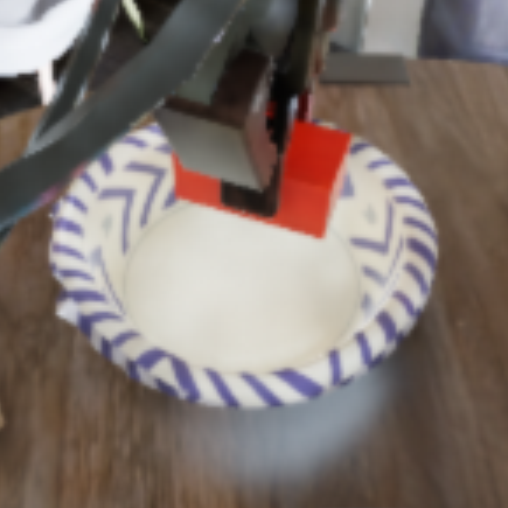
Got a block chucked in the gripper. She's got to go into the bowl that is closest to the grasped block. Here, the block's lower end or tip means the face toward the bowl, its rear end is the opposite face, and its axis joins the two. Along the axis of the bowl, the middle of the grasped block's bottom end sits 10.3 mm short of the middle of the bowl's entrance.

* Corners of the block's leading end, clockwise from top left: (201, 146), (343, 185), (323, 241), (173, 198)

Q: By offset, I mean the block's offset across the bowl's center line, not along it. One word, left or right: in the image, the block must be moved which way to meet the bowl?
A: left

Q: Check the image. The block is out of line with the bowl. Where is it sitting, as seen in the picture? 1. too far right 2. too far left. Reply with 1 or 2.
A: 1

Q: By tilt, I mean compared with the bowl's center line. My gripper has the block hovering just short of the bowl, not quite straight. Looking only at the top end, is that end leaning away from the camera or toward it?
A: Toward the camera.

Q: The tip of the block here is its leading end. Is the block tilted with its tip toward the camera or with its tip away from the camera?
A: It's tilted 4° with its tip away from the camera.

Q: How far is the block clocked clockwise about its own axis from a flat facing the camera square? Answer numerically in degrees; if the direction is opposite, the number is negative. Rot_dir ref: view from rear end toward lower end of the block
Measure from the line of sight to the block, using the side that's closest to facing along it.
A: 16
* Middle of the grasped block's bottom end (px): (259, 192)
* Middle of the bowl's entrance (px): (248, 227)

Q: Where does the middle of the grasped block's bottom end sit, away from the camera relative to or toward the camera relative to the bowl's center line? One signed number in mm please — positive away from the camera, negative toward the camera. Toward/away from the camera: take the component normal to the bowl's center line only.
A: 9.6

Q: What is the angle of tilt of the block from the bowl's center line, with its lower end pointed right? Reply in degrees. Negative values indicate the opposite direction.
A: -1
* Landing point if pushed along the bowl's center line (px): (259, 210)
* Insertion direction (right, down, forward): [-0.04, 0.69, 0.73]
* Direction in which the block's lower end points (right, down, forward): [-0.05, 0.63, 0.77]
